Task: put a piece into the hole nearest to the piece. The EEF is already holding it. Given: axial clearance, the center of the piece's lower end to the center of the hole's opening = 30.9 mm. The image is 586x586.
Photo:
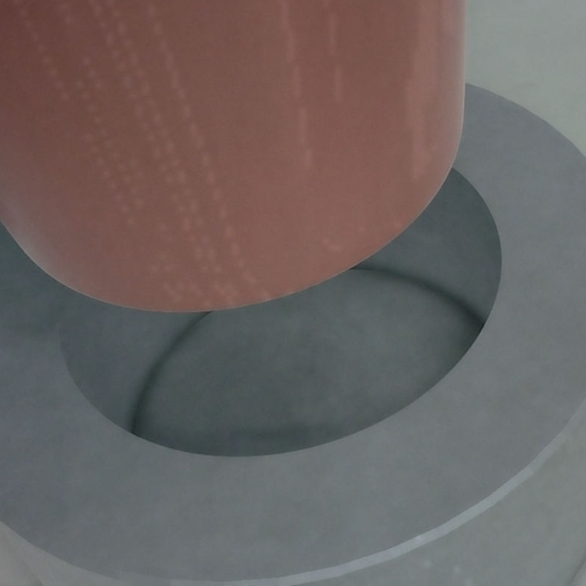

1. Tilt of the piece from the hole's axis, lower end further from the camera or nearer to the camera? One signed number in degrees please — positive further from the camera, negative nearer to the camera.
0.4

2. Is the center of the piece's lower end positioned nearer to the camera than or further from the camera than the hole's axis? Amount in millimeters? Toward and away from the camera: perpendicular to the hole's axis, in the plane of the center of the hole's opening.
Nearer, 7 mm
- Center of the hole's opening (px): (278, 270)
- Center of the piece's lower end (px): (237, 149)
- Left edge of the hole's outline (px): (58, 335)
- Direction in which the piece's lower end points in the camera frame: [0.12, 0.67, 0.73]
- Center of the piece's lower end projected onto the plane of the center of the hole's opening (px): (284, 303)
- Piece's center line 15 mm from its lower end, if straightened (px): (209, 56)
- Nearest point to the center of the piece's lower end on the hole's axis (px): (232, 116)
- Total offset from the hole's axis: 7 mm
